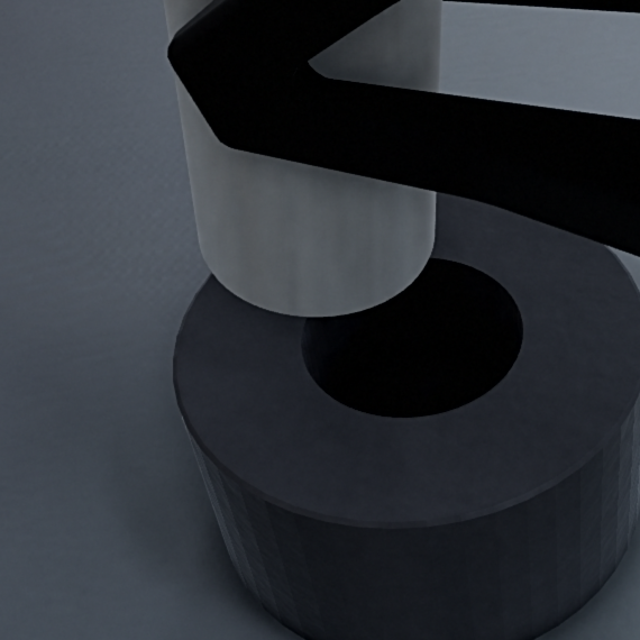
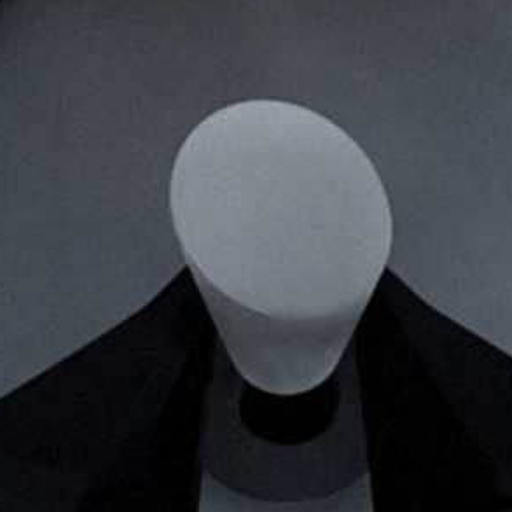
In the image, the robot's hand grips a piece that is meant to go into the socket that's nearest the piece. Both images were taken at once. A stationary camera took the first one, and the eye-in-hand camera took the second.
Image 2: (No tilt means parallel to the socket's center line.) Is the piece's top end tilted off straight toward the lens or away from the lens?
Toward the lens, 6 degrees.
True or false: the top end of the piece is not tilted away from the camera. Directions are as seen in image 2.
True
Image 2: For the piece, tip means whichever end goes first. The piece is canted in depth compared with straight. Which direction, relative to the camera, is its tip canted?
Away from the camera
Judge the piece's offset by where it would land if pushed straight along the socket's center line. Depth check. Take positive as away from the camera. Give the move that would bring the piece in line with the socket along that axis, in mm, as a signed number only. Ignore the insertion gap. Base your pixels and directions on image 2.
-12.2
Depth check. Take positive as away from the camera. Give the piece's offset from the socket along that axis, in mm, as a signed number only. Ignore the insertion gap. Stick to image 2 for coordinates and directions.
+12.2
